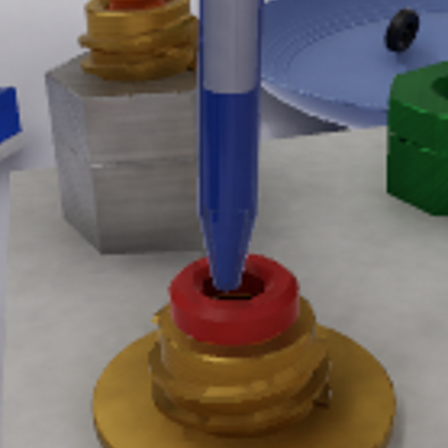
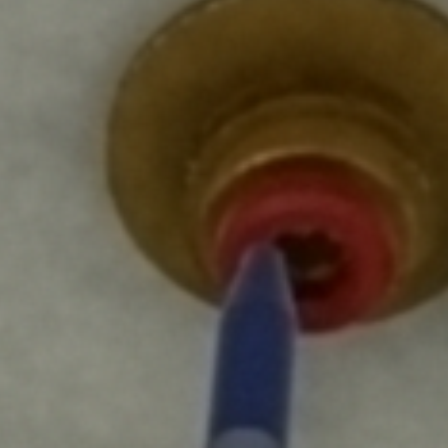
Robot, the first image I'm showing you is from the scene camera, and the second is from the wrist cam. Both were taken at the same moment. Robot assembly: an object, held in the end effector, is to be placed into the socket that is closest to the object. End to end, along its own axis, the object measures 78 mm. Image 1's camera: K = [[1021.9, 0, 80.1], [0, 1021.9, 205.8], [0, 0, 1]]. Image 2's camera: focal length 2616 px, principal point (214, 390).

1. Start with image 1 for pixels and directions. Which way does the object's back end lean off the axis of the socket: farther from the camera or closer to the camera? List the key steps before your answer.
Leading end at (226, 285)
30 mm back along its center line: (229, 69)
If it were straight, that would be at (214, 71)
The difference has a component of 2.3 px farther from the camera
At about 2.64 px/mm, that's 2.3 / 2.64 = 0.9 mm
Its back end leans asin(0.9 / 30) = 2° that way, so its leading end points closer to the camera
Answer: Farther
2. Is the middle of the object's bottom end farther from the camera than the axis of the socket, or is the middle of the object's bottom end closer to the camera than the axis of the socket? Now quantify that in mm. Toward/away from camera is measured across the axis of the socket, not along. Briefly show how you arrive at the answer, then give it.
Image 1: leading end at (226, 285), socket at (232, 279)
Image 2: leading end at (263, 255), socket at (304, 272)
Let g be the gap along the axis, d the offset away from image 1's camera, and s the offset to the right in image 1
s ≈ -0.9 mm
In image 1 it looks -0.7 mm out along the axis: 0.86 g + 0.5 d = -0.7
In image 2 it looks -4.1 mm across the axis (right is positive): 0.86 d - 0.51 s = -4.1
Solving: g = 2.3 mm, d = -5.3 mm
Answer: Closer, 5.3 mm
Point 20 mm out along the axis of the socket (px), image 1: (225, 147)
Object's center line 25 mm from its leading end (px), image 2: (248, 431)
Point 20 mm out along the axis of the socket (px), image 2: (297, 399)
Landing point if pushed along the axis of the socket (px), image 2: (264, 242)
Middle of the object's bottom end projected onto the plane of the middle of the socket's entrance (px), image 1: (227, 299)
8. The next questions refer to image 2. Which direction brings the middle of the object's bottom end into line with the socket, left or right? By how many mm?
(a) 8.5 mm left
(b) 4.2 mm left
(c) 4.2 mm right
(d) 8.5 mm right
c
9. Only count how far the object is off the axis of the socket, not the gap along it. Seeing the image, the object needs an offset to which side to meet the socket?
The right
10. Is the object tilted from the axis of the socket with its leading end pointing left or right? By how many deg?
0°
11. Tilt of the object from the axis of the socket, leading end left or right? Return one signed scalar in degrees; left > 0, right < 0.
0
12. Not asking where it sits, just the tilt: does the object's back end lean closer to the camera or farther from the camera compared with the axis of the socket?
Farther
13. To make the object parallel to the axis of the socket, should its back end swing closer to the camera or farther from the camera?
Closer
